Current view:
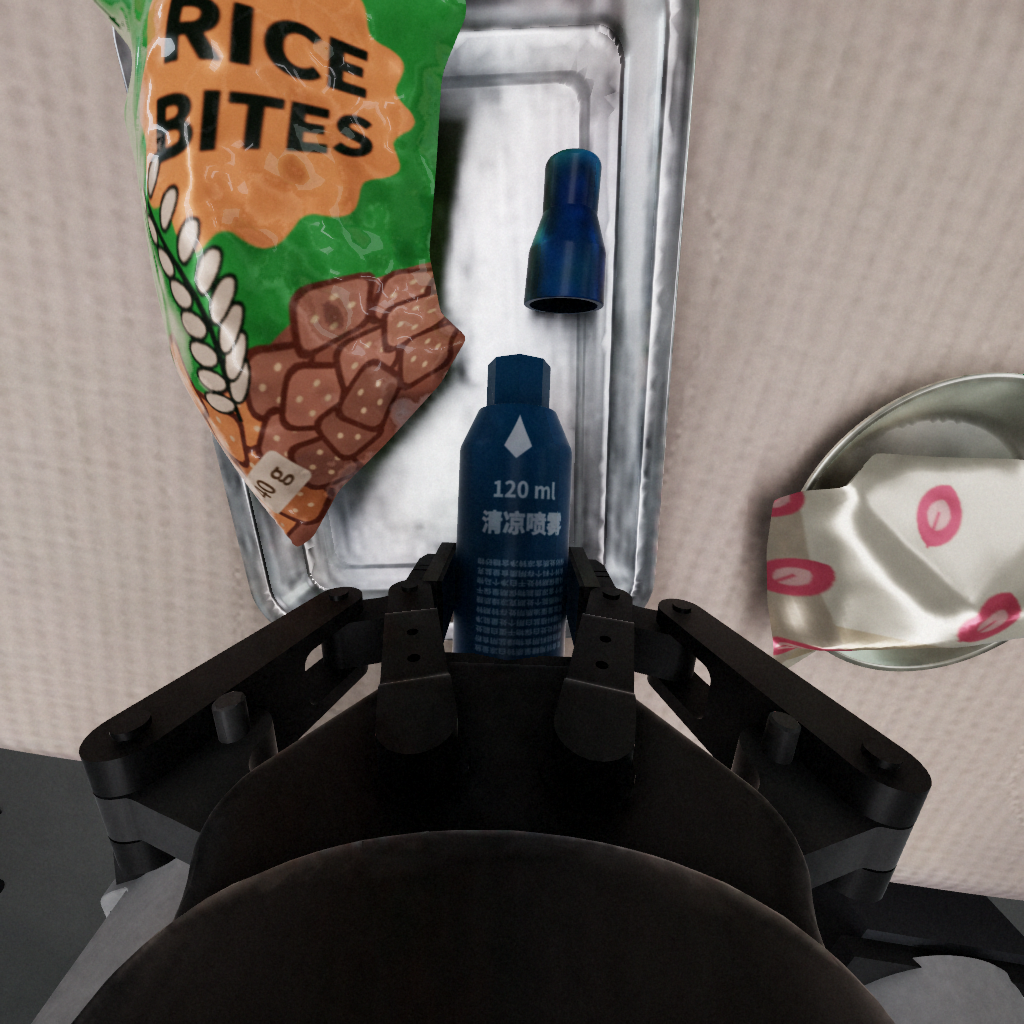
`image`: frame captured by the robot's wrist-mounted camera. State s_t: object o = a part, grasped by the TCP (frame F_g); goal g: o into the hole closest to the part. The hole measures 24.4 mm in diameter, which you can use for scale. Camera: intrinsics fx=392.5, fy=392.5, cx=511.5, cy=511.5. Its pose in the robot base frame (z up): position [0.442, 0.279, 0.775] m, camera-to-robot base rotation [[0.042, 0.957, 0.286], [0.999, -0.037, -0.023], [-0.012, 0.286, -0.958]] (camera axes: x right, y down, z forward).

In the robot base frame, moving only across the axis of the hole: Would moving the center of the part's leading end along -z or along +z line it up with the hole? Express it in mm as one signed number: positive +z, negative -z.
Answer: -3.1

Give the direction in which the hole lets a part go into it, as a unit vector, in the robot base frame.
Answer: [-1.00, 0.09, 0.00]

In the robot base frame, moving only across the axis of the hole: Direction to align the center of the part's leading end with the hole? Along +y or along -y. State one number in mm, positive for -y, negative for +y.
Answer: -15.1

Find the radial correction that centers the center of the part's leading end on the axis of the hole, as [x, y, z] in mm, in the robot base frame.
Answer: [1.3, 15.1, -3.1]

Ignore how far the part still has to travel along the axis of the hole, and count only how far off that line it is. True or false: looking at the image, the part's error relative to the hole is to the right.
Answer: False

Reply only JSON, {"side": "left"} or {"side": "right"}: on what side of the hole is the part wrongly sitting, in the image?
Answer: {"side": "left"}

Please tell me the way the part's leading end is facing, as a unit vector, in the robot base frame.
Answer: [-0.96, 0.08, -0.28]

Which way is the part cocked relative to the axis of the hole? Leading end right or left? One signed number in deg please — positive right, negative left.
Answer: -1

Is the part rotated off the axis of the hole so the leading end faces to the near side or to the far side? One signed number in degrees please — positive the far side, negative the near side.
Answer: 16

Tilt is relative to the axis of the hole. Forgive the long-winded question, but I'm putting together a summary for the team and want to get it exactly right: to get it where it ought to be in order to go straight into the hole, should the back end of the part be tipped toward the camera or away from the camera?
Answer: Away
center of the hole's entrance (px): [563, 306]
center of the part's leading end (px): [519, 366]
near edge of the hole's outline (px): [565, 298]
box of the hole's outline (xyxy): [529, 298, 597, 313]
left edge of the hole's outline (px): [529, 305]
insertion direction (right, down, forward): [0.04, -0.96, -0.29]
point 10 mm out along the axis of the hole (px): [561, 335]
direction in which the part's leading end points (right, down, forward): [0.04, -1.00, -0.01]
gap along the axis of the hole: 21.6 mm
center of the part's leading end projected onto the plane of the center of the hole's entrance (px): [522, 302]
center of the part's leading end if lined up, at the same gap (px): [558, 368]
